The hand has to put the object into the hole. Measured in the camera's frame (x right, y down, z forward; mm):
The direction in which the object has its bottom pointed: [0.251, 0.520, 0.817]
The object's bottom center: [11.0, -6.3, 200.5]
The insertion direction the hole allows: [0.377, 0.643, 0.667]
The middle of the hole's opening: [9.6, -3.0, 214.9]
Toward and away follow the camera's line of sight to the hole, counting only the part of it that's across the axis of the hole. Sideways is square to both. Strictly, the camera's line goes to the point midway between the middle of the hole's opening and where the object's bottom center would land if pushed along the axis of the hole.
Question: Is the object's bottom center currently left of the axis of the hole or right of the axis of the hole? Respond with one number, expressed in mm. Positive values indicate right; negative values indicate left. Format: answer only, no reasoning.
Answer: 3.6
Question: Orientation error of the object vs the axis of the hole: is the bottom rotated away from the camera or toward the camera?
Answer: away
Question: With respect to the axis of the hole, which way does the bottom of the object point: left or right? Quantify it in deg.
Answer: left, 4°
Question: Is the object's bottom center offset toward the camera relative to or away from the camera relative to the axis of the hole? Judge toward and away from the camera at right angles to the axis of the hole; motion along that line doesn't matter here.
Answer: toward
